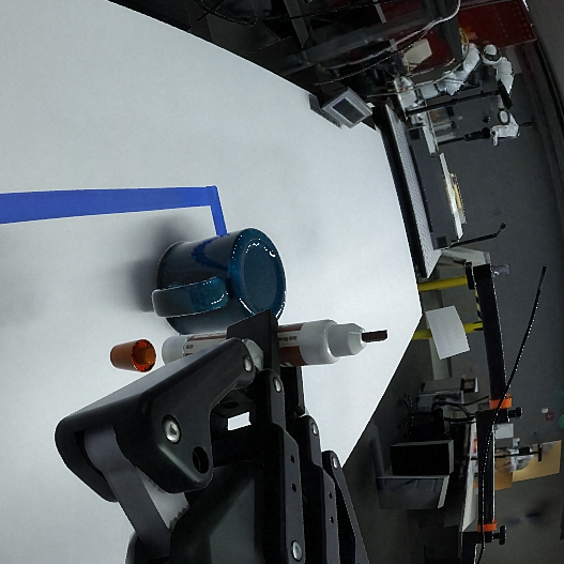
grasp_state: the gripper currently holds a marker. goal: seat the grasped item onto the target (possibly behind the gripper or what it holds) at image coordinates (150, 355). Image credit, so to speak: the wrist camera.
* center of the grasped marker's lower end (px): (174, 353)
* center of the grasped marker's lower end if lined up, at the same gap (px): (175, 354)

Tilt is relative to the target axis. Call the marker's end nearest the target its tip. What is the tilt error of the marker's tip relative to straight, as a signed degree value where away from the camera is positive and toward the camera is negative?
+5°

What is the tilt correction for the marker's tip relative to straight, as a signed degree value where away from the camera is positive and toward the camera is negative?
-5°
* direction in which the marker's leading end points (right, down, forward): [-0.77, 0.20, 0.61]
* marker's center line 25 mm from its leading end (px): (208, 351)
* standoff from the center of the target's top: 18.7 mm
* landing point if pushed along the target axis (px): (150, 354)
